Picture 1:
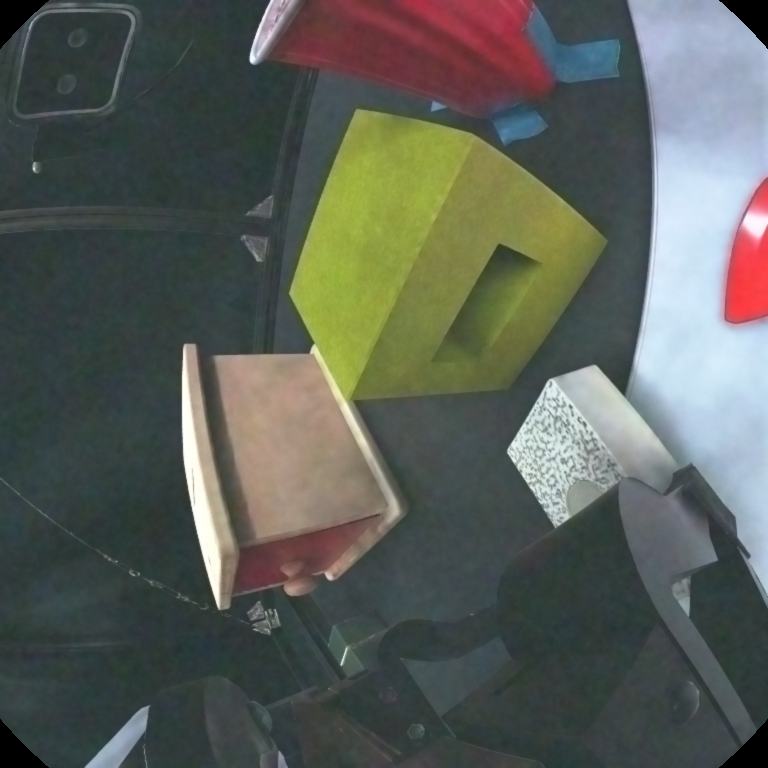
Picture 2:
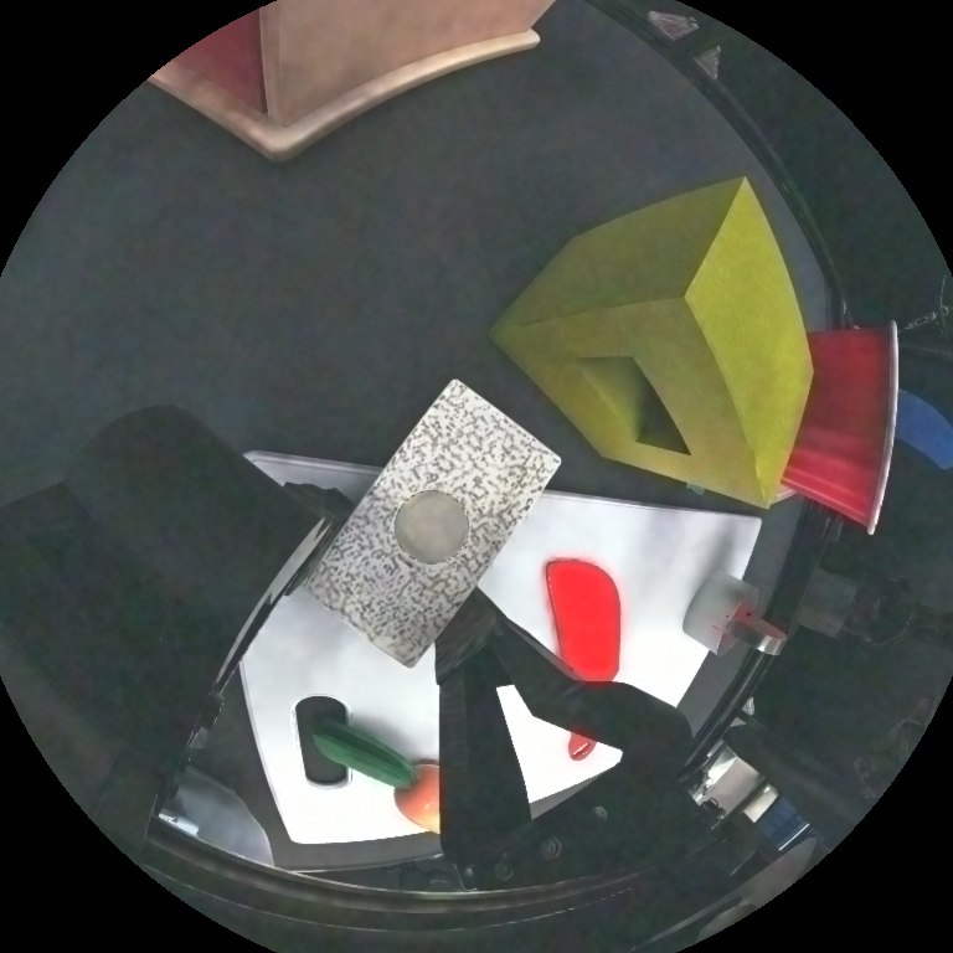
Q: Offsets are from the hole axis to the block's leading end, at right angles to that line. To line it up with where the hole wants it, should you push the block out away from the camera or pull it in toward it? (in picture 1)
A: Pull in
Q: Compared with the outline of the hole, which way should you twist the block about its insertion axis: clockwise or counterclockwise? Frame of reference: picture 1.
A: Twist it clockwise.
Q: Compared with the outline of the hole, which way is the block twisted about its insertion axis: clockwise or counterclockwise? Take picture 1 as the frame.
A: It's twisted counterclockwise.
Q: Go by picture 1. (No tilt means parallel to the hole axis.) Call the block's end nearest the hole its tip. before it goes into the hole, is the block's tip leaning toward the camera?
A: no
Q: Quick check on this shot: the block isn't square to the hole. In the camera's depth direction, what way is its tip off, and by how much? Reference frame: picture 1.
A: Away from the camera, 4°
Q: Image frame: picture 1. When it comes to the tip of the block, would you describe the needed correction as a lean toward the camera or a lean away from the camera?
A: Toward
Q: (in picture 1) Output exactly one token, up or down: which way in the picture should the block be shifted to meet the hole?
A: up
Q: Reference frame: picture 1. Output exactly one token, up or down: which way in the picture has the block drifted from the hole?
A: down
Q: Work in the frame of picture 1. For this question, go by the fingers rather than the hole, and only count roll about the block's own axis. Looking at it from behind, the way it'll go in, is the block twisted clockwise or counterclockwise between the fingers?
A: counterclockwise
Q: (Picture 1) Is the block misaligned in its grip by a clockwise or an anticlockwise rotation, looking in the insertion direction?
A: Anticlockwise
